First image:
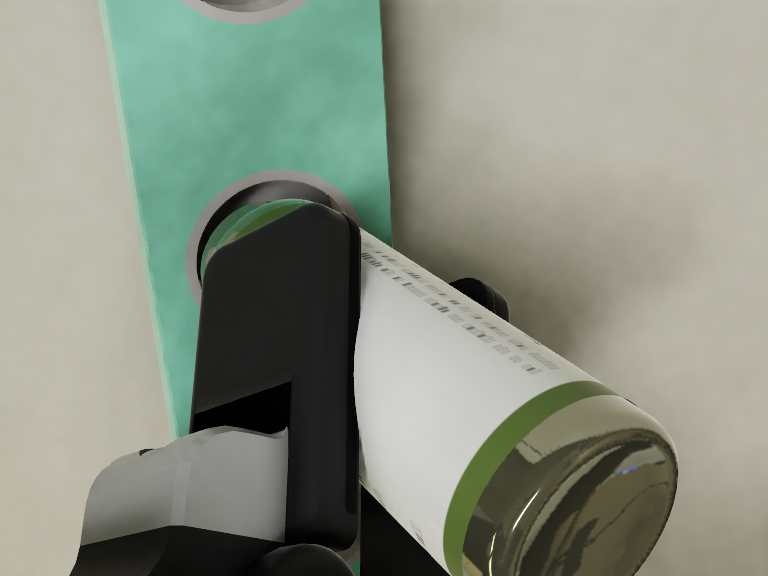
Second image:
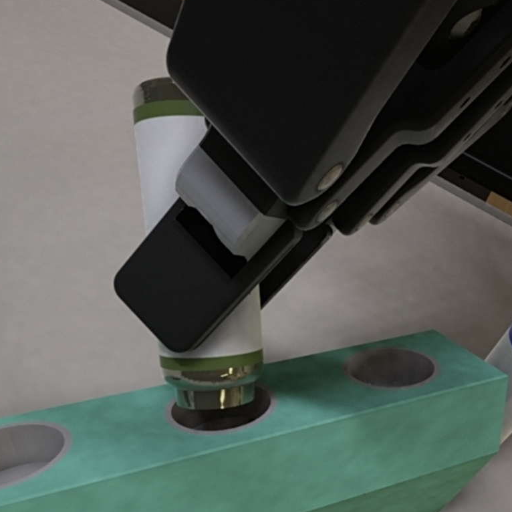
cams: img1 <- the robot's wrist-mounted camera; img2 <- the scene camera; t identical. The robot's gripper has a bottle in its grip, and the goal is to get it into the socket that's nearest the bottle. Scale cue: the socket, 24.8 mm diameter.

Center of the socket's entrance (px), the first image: [278, 259]
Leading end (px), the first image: [258, 260]
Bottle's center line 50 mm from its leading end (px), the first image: [471, 433]
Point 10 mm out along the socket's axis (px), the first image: [294, 282]
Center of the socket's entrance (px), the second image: [221, 404]
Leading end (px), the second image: [216, 399]
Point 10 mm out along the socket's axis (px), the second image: [216, 369]
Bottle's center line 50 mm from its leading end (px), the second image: [197, 183]
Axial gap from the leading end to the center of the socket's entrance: 0.0037 m
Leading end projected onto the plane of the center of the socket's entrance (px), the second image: [218, 412]
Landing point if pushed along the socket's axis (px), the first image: [253, 252]
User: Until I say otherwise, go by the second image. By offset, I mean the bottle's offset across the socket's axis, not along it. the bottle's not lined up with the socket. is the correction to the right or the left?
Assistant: to the right
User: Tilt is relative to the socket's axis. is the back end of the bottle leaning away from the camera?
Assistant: yes
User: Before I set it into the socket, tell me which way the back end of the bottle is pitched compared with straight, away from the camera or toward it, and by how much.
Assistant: Away from the camera by 15°
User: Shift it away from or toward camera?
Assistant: Away
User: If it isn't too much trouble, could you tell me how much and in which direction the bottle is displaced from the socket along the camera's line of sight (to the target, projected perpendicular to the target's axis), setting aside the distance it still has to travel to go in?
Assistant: 3.9 mm toward the camera
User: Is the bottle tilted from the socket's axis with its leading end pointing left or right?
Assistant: Left
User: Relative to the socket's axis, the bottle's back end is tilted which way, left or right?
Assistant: Right
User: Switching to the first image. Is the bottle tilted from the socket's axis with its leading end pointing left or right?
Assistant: Left
